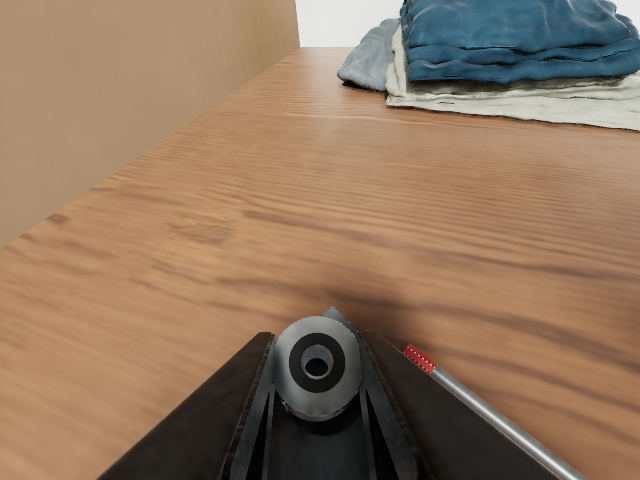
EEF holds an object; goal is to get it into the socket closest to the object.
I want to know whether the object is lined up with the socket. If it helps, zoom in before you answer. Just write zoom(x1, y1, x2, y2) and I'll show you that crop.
zoom(210, 270, 420, 480)
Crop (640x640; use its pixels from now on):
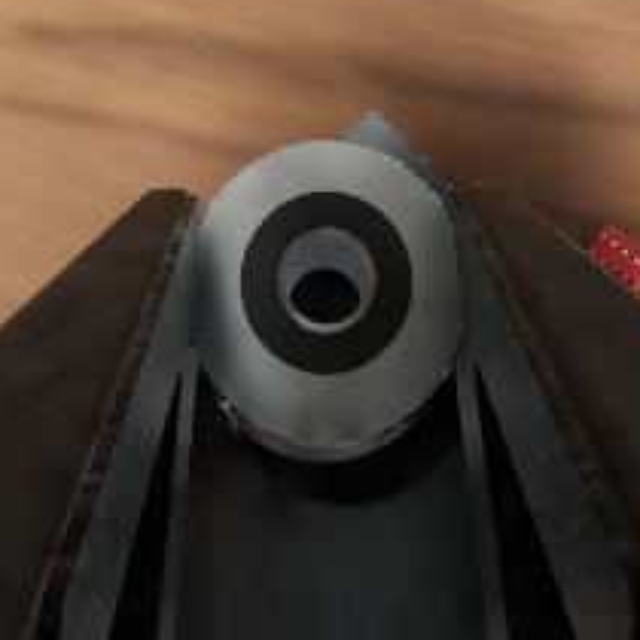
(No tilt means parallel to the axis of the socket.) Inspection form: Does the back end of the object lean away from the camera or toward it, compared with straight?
The back end leans 6° toward the camera.
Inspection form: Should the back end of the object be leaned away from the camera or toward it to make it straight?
The back end should be leaned 6° away from the camera.
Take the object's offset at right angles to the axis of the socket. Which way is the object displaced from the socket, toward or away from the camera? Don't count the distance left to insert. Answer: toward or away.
away
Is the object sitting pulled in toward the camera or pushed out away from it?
Pushed out away from the camera, 2.8 mm.
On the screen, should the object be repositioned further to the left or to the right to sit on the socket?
It should be repositioned further to the right.
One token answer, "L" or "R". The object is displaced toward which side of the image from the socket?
L
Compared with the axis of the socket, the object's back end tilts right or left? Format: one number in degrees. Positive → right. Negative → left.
4
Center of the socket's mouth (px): (347, 347)
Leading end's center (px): (324, 309)
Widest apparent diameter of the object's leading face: 279 px
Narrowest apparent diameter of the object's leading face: 255 px
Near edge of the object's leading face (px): (356, 457)
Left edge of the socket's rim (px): (220, 384)
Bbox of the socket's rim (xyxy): [218, 221, 477, 504]
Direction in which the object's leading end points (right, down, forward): [-0.03, 0.62, 0.78]
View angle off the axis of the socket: 16°
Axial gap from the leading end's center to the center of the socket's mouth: 6.5 mm
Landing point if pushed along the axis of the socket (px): (328, 326)
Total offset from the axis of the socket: 3.3 mm
